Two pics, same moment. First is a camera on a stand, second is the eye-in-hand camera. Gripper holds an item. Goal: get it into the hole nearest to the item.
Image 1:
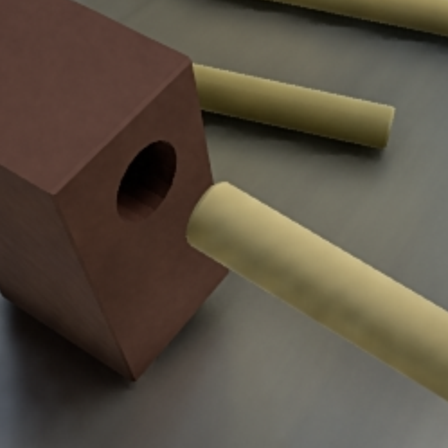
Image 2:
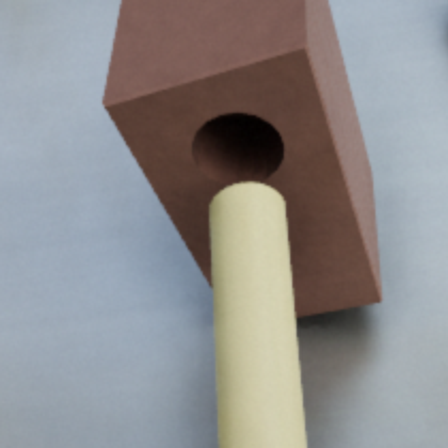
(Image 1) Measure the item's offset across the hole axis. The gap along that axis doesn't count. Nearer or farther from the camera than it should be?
farther
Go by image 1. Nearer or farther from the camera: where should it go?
nearer
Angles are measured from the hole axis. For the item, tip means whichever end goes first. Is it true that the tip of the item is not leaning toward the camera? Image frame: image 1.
No
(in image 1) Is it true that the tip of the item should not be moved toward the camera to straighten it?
Yes
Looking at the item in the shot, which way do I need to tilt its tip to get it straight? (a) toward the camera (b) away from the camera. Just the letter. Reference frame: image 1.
b
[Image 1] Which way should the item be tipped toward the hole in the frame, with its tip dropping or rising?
dropping
